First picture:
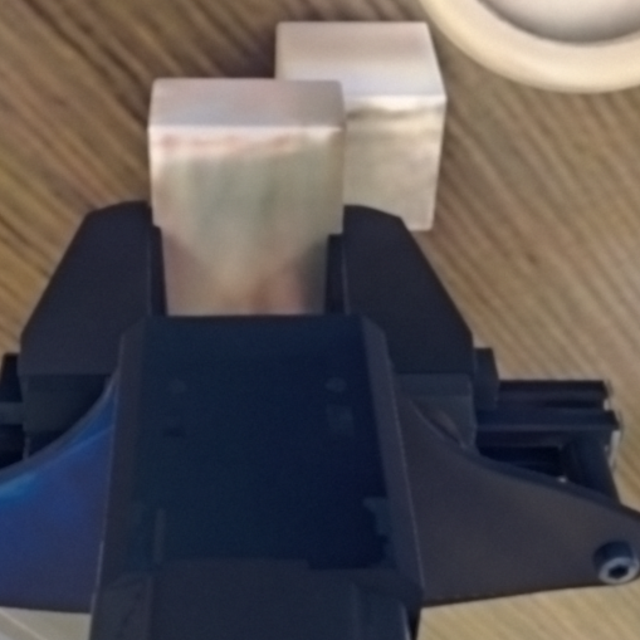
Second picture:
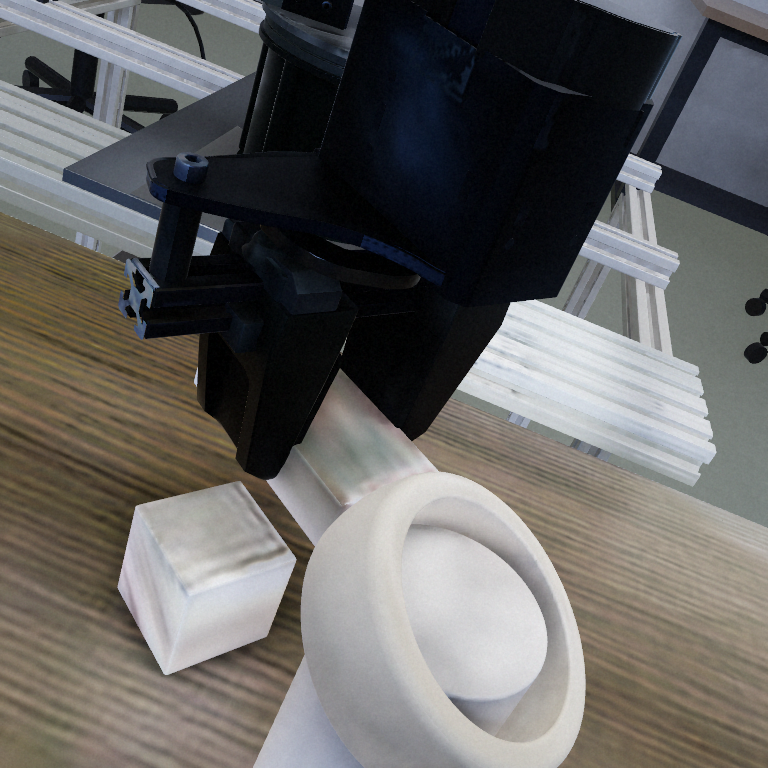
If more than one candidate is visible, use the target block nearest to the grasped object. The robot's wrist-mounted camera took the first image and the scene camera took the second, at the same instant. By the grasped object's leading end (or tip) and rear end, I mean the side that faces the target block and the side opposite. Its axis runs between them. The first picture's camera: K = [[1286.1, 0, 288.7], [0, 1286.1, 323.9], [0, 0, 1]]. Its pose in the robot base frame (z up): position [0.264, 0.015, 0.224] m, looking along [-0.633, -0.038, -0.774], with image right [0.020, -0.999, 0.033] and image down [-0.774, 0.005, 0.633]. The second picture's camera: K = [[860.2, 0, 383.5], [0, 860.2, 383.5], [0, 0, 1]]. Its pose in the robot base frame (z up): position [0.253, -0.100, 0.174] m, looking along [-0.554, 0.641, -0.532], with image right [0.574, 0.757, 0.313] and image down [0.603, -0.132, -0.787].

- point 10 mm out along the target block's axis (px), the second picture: (226, 500)
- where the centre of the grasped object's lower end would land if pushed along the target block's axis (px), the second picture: (284, 505)
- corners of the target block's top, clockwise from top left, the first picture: (279, 95), (447, 95), (432, 233), (277, 233)
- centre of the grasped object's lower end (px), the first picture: (247, 236)
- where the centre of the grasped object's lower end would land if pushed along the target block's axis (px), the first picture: (246, 178)
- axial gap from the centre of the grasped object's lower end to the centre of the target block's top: 17.9 mm
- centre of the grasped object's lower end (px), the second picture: (303, 451)
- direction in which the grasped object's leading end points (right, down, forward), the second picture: [-0.32, 0.78, 0.53]
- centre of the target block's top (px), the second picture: (217, 531)
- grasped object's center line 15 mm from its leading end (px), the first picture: (247, 291)
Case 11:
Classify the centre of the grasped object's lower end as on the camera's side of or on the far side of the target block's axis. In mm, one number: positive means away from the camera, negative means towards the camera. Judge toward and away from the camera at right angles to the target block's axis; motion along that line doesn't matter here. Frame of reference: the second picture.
+15.2
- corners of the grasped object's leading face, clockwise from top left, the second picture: (192, 382), (289, 369), (422, 525), (320, 557)
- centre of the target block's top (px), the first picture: (359, 167)
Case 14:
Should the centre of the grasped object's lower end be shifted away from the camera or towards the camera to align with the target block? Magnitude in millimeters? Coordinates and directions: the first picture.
towards, 0.5 mm
